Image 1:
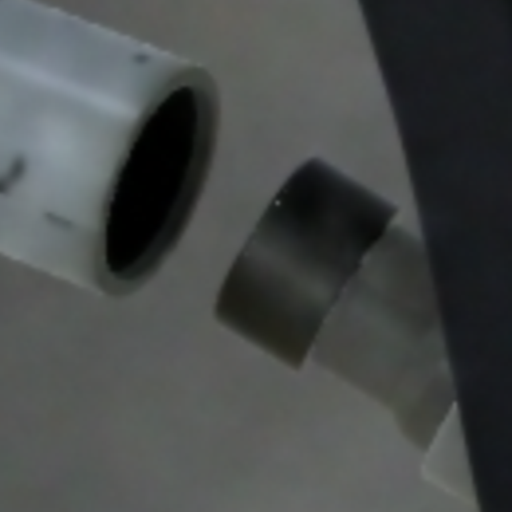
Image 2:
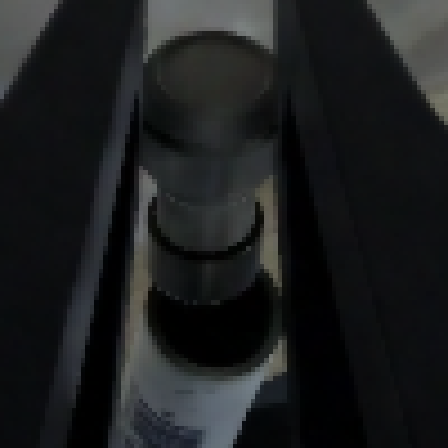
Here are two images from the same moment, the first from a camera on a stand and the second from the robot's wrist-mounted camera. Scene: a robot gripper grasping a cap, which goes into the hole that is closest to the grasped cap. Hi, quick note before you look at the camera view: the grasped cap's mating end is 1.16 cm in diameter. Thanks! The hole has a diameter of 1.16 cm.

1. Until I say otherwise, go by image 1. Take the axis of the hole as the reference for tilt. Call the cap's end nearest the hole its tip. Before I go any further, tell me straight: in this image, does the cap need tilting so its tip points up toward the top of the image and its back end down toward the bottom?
No

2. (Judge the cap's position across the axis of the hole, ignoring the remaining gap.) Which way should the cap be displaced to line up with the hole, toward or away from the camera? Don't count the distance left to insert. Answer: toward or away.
toward

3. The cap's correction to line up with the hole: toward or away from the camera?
Toward

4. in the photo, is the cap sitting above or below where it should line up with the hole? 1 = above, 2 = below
2

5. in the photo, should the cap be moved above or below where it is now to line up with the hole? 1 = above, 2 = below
1

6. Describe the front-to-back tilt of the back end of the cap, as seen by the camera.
Leaning away from the camera

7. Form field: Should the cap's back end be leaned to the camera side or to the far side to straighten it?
The back end should be leaned 14° to the camera side.
